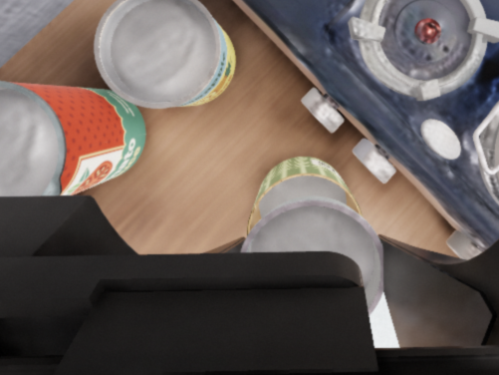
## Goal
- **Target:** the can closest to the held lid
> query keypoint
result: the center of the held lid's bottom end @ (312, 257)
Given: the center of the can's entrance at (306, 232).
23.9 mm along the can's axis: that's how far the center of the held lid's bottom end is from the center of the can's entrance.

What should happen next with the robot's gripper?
Tilt the held lid's back end 4.1° right and 5.8° closer to the camera, pivoting on its leading end. Move the held lid 1.0 mm left and 1.7 mm closer to the camera. Then slide it straight in.
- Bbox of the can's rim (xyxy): [249, 176, 361, 289]
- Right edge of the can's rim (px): (361, 222)
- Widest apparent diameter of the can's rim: 115 px
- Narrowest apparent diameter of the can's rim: 110 px
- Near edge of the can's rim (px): (298, 176)
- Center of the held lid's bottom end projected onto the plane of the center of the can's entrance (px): (308, 235)
